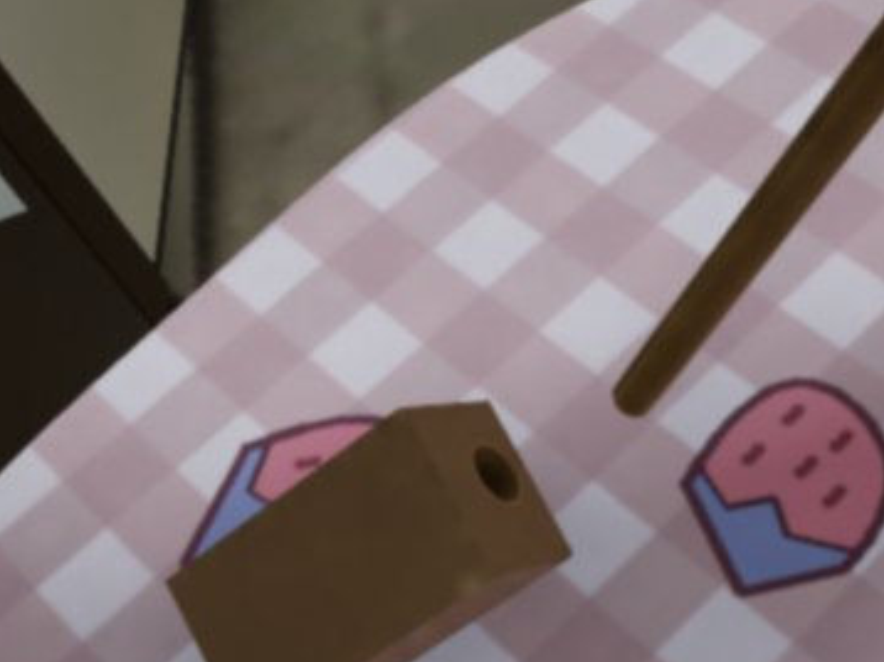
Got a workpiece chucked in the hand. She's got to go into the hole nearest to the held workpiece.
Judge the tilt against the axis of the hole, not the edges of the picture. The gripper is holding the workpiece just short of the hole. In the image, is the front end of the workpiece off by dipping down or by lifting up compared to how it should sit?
down
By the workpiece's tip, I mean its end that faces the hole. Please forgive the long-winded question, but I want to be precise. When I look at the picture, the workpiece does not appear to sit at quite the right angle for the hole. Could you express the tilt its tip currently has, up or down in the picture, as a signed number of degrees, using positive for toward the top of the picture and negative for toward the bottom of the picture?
-15.5°
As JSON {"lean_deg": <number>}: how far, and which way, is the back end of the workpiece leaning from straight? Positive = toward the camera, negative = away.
{"lean_deg": 9.5}
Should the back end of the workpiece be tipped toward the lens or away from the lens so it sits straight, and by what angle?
Away from the lens, 9.5°
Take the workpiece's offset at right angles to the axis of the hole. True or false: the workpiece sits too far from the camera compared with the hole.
True
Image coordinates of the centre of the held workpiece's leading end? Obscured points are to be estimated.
(627, 405)
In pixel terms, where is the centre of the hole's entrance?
(496, 473)
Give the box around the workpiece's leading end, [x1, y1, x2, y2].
[608, 389, 645, 422]
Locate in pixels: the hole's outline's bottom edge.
(515, 500)
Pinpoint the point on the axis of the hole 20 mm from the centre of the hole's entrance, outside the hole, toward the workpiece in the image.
(628, 381)
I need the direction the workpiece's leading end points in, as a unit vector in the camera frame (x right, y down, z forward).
[-0.54, 0.68, 0.50]
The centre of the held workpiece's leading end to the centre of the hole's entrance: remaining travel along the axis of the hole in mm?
15.1 mm
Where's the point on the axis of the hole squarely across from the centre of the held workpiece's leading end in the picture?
(595, 404)
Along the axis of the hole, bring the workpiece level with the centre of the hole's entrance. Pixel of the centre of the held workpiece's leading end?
(530, 472)
